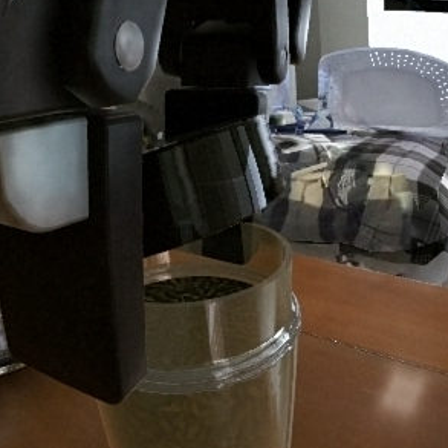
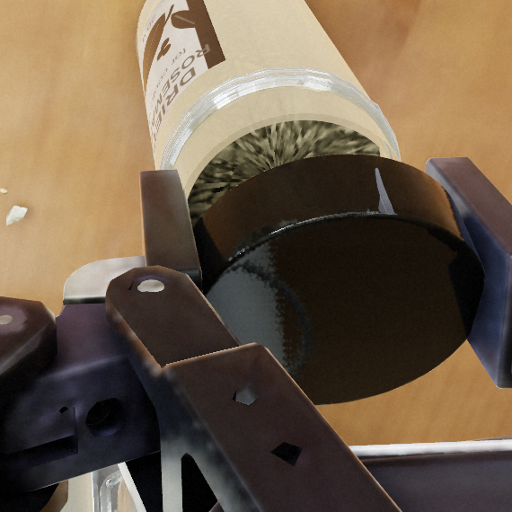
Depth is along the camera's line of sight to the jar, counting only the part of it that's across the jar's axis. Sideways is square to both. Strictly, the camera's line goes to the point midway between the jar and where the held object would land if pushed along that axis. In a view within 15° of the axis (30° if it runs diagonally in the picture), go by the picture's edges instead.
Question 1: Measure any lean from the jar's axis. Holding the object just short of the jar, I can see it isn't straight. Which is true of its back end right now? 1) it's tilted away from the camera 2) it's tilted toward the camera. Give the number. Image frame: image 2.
1
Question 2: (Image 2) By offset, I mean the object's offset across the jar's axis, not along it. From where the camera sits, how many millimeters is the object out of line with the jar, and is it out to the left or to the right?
1.7 mm, to the right
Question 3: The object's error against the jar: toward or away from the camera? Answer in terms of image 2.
Away
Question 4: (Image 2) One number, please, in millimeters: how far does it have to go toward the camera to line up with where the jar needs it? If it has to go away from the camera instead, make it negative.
+3.3 mm
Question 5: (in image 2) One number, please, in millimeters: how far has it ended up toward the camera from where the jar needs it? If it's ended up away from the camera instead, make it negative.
-3.3 mm
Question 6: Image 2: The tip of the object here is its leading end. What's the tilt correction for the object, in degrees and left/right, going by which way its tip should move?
4.7° left
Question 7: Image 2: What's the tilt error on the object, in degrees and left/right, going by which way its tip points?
4.7° right
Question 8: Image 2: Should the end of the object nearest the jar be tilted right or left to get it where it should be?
left
